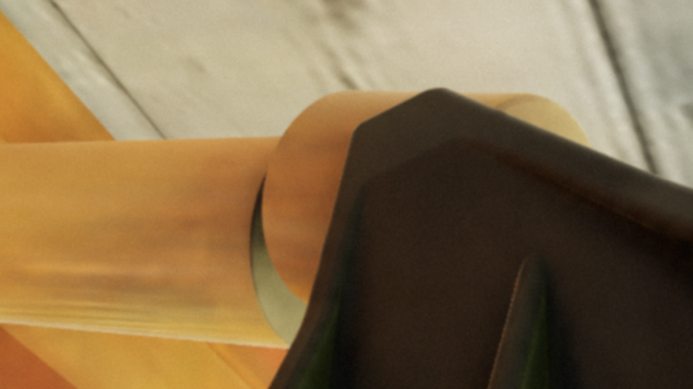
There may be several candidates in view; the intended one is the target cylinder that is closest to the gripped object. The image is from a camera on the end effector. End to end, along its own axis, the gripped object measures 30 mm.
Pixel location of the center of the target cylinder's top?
(316, 242)
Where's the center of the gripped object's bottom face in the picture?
(352, 202)
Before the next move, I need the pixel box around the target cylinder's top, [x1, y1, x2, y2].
[252, 135, 370, 350]
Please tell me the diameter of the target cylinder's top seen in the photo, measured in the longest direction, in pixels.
215 px
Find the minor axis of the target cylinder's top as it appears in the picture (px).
118 px
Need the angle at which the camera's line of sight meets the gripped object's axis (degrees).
42°
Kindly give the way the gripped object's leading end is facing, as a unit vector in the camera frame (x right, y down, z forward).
[-0.69, -0.07, 0.72]
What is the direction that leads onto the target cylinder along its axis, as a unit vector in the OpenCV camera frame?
[-0.87, 0.01, 0.49]
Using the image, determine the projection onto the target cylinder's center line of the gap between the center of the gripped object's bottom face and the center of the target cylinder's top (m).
0.009 m
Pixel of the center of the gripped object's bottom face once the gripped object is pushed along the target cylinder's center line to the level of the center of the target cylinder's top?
(292, 201)
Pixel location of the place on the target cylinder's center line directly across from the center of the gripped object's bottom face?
(374, 244)
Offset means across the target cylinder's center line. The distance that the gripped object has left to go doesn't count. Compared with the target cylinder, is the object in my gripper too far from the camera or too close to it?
It's too close to the camera.
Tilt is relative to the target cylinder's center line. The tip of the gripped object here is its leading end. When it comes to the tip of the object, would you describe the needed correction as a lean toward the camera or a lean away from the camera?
Toward
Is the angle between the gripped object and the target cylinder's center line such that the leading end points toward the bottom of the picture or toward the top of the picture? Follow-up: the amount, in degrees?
up, 5°
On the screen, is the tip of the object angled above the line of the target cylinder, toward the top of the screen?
Yes
